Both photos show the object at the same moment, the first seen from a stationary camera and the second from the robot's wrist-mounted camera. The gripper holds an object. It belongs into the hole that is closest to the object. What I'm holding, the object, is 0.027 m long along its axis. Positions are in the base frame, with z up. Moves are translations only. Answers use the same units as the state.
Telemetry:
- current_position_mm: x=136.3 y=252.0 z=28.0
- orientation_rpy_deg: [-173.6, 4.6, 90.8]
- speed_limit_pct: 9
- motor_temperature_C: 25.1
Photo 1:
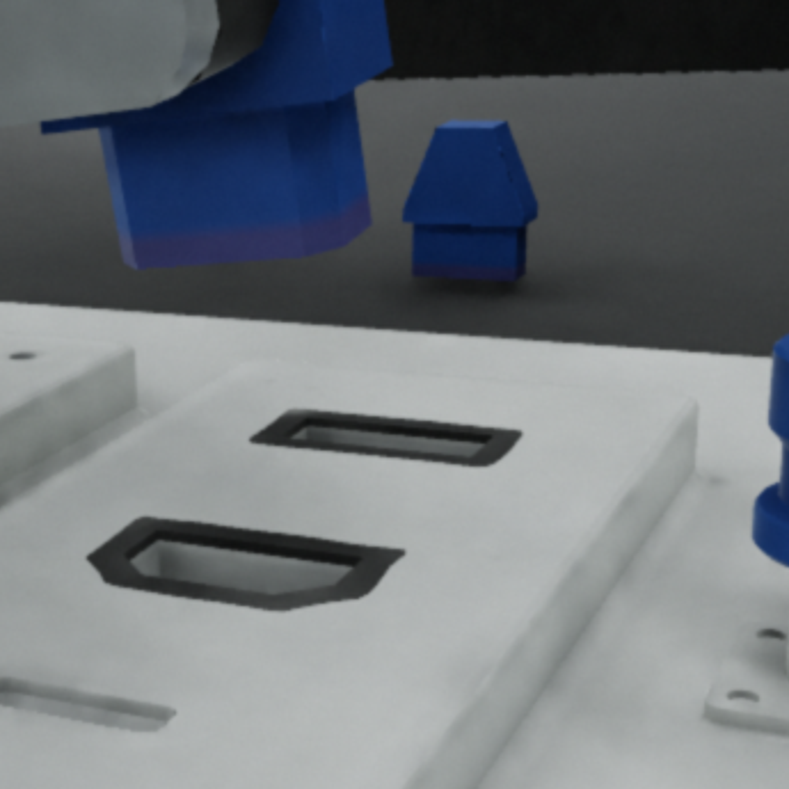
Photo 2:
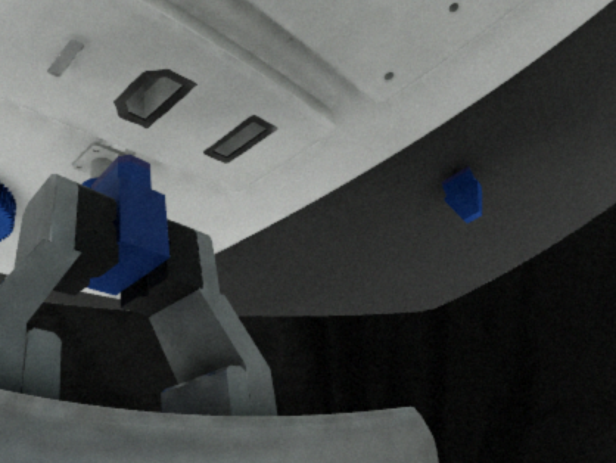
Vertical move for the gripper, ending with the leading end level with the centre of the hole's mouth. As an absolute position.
x=136.3 y=252.0 z=0.8

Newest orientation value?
[-173.6, 4.6, 90.8]
